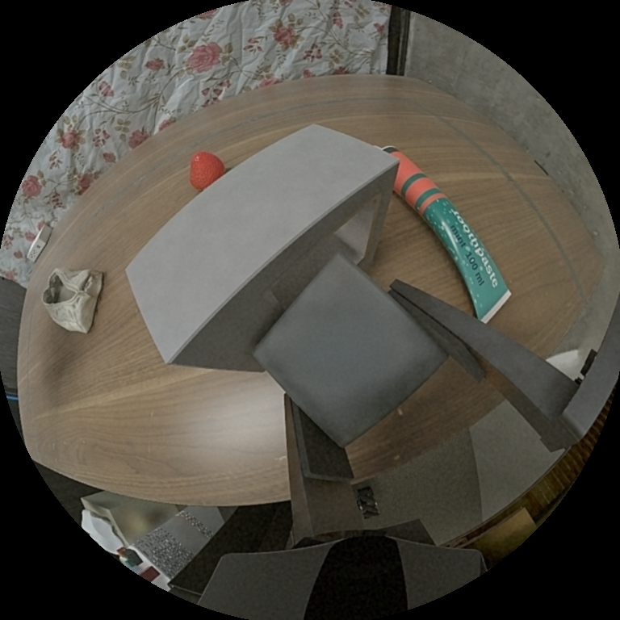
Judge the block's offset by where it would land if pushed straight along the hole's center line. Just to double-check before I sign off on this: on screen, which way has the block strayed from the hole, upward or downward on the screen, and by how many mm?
Downward, 19.9 mm
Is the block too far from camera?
Yes
